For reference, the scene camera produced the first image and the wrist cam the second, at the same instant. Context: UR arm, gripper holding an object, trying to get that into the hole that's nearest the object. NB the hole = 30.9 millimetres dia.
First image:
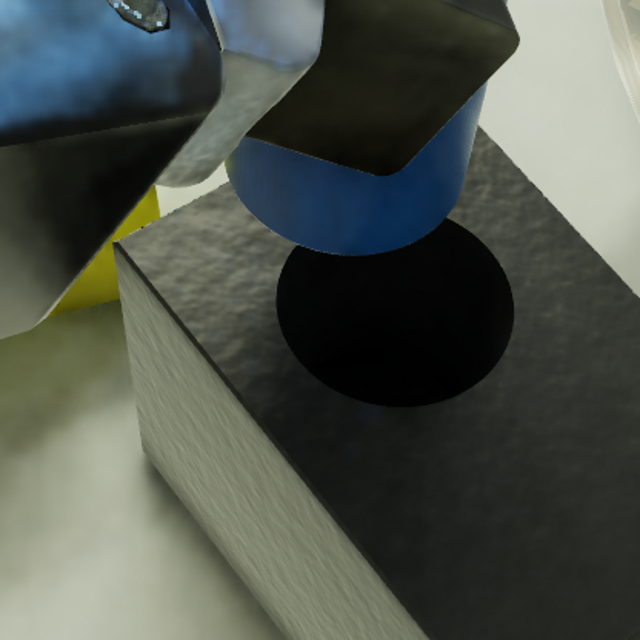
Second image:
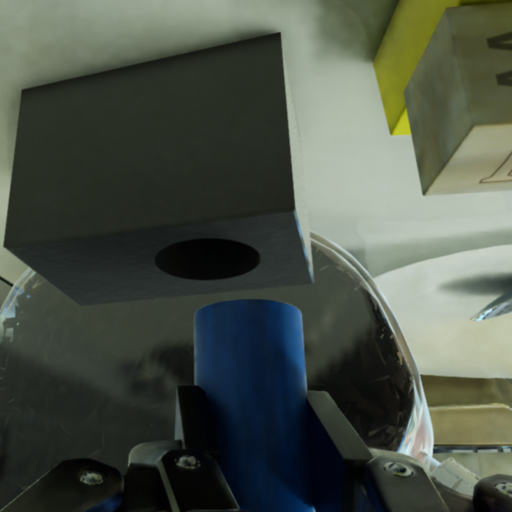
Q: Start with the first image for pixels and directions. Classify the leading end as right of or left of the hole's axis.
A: Left
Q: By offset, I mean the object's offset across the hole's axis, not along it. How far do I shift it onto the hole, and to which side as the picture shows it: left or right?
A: 8.3 mm to the right
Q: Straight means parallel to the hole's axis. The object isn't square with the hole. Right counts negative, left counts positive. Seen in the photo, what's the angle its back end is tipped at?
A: -2°
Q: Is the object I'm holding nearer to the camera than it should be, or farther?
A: It's farther than it should be.
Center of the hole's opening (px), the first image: x=396, y=302
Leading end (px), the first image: x=344, y=157
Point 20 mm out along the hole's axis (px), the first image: x=410, y=205
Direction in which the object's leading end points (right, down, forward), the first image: [-0.14, 0.42, 0.90]
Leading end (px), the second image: x=247, y=314
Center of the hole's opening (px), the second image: x=207, y=260
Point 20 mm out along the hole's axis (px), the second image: x=208, y=326
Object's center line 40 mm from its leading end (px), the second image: x=252, y=466
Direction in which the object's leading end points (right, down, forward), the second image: [0.03, -0.93, 0.36]
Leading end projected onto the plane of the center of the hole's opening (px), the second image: x=244, y=255
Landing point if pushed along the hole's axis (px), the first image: x=337, y=247
